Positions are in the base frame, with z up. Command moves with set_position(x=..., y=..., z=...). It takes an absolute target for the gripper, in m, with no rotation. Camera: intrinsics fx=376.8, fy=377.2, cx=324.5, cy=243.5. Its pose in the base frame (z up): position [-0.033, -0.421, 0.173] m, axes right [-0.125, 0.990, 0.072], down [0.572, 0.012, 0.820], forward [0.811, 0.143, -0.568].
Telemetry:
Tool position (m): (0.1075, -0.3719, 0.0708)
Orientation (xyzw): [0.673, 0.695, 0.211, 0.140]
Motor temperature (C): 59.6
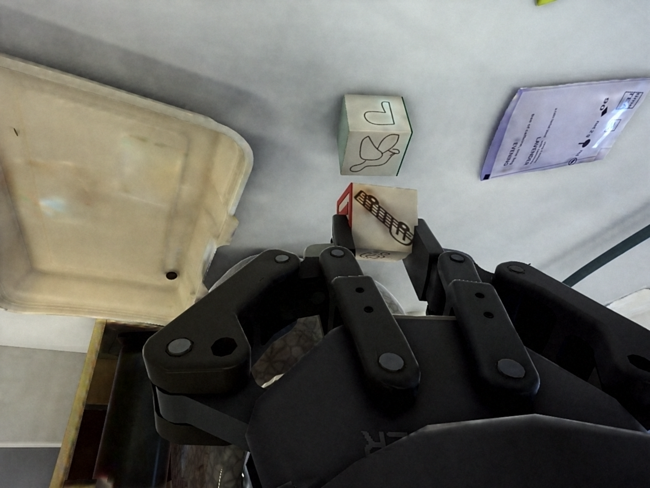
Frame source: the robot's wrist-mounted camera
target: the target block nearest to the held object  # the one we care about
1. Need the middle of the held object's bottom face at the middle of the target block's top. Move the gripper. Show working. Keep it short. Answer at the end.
Now at (0.1075, -0.3719, 0.0708)
Move by (-0.0034, 0.0029, -0.0245)
x: 0.1075 - 0.0034 = 0.1041
y: -0.3719 + 0.0029 = -0.3690
z: 0.0708 - 0.0245 = 0.0463
=> set_position(x=0.1041, y=-0.3690, z=0.0463)

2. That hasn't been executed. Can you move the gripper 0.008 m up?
set_position(x=0.1075, y=-0.3719, z=0.0788)
